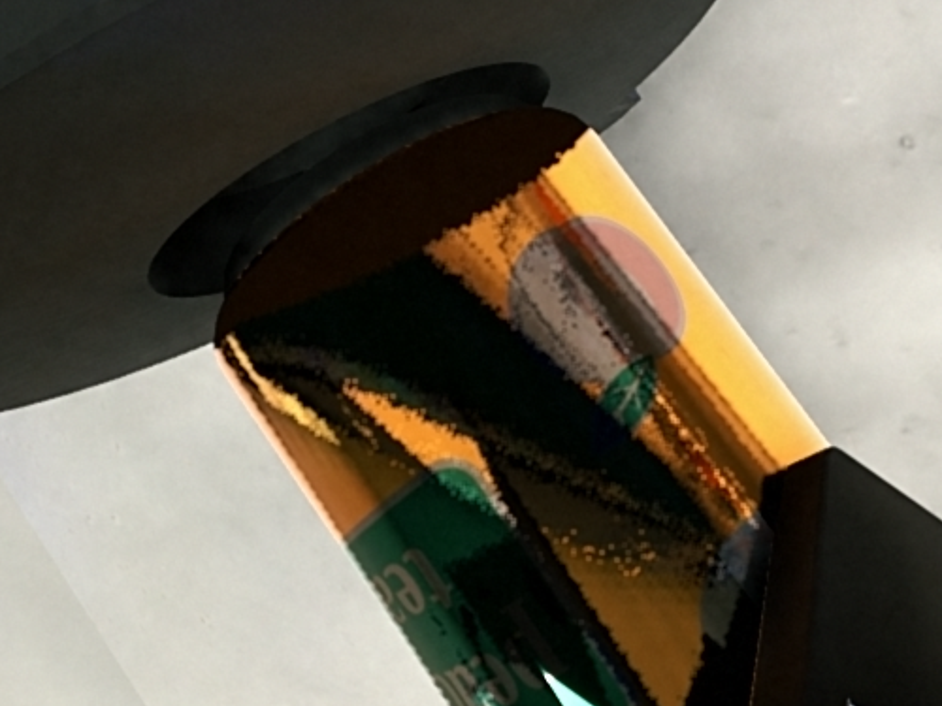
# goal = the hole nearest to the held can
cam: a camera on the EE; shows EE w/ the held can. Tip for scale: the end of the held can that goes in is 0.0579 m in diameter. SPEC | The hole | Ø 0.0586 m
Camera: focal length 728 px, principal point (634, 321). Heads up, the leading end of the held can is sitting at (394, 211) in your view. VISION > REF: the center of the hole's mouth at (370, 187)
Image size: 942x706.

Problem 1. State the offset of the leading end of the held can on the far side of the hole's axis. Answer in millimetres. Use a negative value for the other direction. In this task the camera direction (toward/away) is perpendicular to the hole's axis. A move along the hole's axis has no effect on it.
0
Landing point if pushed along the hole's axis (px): (377, 184)
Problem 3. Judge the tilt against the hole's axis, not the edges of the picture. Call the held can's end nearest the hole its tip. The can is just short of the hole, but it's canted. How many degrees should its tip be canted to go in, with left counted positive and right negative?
-3°
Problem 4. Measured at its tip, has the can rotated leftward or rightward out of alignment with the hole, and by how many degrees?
Leftward, 3°
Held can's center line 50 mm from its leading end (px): (603, 506)
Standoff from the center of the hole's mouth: 4 mm
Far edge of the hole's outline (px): (393, 223)
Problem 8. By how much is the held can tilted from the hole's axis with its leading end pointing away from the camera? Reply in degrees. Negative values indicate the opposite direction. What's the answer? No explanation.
10
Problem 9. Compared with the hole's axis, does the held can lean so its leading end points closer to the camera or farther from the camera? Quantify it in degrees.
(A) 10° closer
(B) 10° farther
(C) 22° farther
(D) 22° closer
B
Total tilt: 10°
